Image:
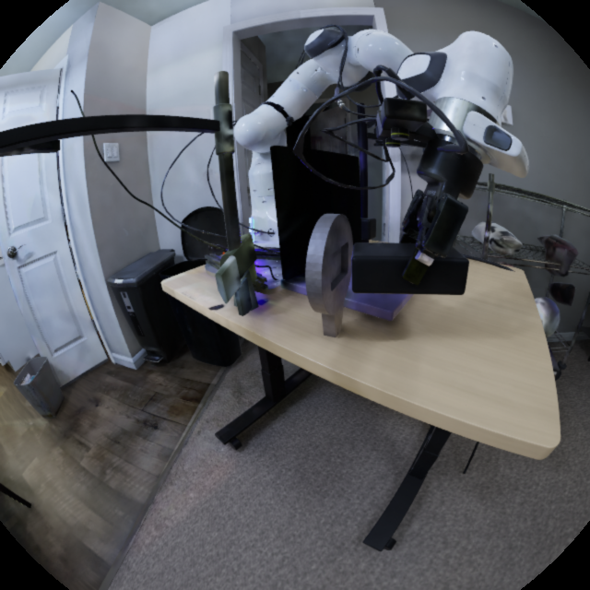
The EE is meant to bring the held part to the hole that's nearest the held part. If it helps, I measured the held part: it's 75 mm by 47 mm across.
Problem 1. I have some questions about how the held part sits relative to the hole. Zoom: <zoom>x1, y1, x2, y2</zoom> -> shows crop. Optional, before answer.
<zoom>230, 150, 460, 380</zoom>
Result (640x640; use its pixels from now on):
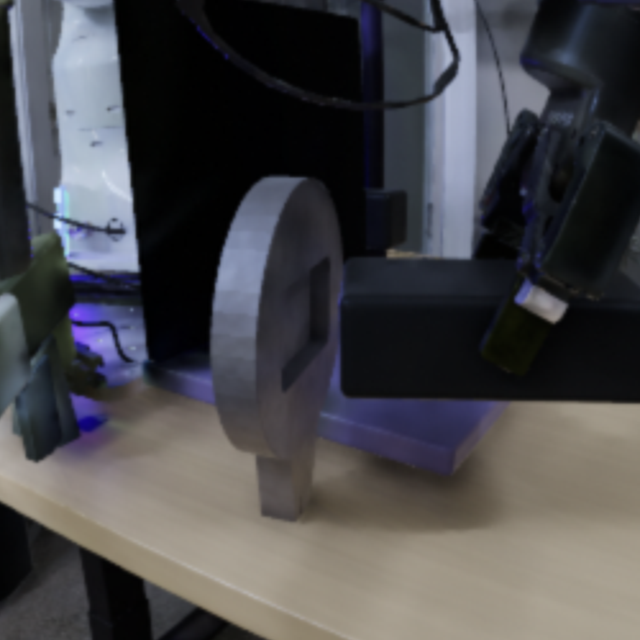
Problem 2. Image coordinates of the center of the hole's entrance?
(308, 319)
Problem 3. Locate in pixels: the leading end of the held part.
(342, 322)
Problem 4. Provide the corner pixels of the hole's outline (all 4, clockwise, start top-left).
(281, 292), (330, 253), (328, 341), (281, 396)
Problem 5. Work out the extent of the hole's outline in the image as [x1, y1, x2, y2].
[281, 253, 330, 396]
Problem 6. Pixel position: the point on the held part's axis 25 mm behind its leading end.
(394, 323)
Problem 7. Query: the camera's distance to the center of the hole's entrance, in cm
34.9 cm
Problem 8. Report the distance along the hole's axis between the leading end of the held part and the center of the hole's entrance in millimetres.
18.8 mm
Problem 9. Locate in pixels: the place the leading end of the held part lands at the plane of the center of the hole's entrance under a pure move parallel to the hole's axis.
(304, 318)
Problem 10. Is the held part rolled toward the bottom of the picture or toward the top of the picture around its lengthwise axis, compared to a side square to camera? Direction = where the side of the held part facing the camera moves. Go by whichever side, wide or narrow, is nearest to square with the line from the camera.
down
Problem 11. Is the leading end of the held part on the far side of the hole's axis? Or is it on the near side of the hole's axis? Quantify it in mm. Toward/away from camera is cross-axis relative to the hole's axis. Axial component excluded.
Hard to tell from this view: somewhere between 11.0 mm to the near side and 8.0 mm to the far side. I'd look again from closer, or from another side.
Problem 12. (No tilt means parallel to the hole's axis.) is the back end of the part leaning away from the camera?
yes
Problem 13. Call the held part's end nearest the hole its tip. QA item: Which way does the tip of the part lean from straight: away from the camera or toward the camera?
The tip leans 11.5° toward the camera.
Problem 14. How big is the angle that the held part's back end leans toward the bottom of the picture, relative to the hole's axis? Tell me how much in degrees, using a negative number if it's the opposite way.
-6.4
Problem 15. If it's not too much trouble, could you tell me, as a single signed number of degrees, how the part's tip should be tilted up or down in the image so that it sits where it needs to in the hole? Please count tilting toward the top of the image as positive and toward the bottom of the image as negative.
+6.4°
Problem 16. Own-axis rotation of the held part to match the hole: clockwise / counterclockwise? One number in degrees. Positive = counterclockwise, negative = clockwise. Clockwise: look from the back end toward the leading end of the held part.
-0.3
